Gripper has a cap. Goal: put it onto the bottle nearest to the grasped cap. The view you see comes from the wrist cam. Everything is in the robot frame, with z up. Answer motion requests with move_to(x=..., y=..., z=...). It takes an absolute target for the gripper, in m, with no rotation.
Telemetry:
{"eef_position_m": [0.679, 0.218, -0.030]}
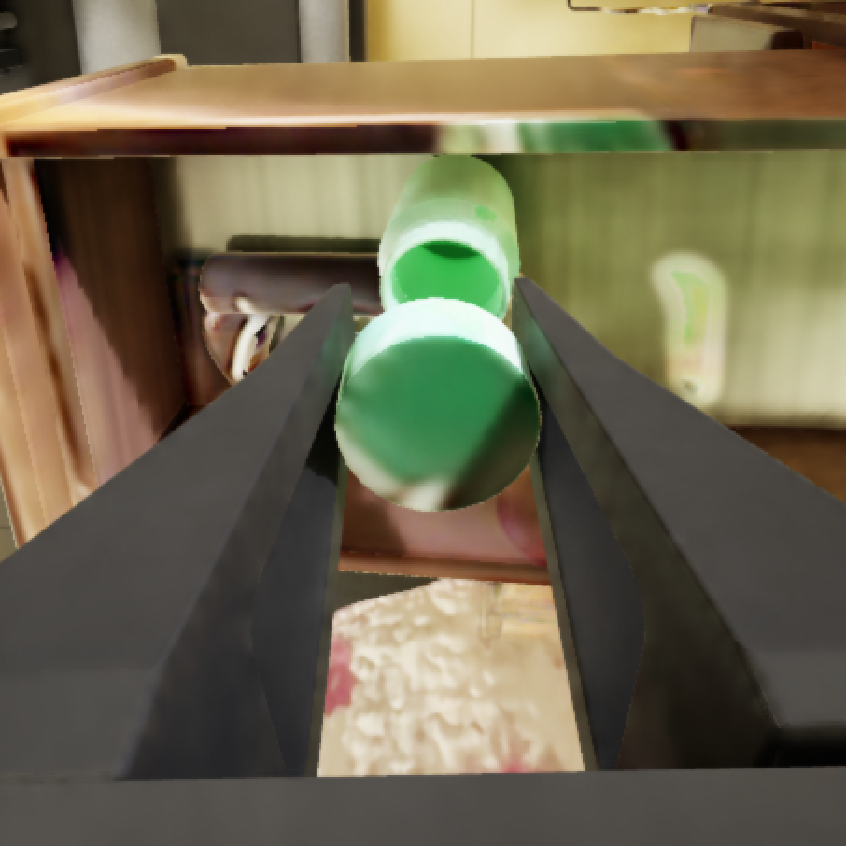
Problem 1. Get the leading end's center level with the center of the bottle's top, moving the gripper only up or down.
move_to(x=0.679, y=0.218, z=-0.051)

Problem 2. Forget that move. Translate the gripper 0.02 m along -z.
move_to(x=0.679, y=0.218, z=-0.050)
